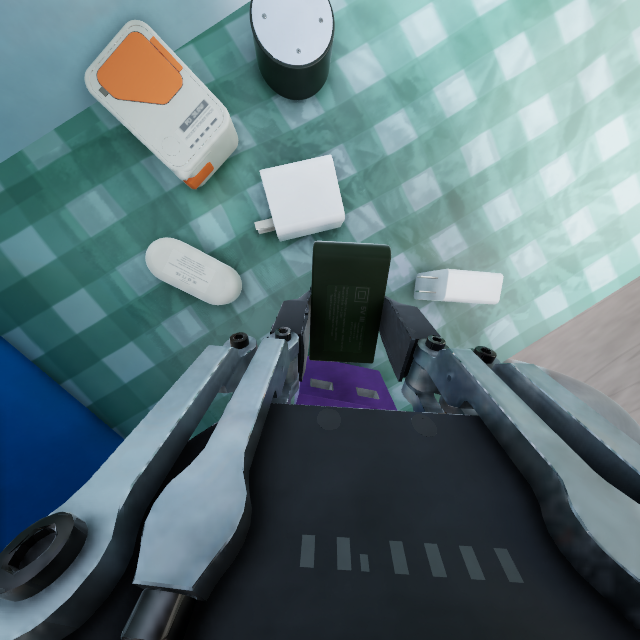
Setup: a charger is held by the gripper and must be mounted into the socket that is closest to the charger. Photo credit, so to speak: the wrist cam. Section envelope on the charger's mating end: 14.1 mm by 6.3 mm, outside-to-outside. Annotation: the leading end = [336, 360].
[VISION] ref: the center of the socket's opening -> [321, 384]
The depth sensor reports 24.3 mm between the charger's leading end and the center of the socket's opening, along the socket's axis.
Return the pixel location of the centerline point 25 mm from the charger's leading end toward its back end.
[339, 328]

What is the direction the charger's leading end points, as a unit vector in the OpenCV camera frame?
[-0.05, 0.93, 0.37]

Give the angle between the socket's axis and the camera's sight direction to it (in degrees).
50.9

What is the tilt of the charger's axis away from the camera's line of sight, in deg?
57.6

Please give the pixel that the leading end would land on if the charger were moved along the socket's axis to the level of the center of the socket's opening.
[327, 385]

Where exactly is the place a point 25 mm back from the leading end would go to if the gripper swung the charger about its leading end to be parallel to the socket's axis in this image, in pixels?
[347, 330]

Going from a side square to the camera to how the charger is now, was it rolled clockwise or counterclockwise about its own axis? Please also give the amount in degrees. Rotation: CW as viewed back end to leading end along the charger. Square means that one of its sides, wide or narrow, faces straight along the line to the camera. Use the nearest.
5.9° counterclockwise

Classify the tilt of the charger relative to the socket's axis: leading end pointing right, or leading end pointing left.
right

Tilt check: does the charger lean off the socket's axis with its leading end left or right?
right

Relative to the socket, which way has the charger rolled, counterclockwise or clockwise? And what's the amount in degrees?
3.1° clockwise
